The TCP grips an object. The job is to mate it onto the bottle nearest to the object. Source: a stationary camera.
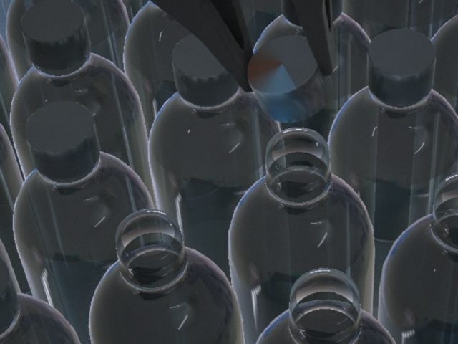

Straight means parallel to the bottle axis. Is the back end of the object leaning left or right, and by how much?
Left, 16°

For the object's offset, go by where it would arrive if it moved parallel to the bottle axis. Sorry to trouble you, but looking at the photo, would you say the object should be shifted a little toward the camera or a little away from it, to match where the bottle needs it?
toward

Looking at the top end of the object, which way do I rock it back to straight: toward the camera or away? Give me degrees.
Away from the camera, 3°

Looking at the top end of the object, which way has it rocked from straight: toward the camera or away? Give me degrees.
Toward the camera, 3°
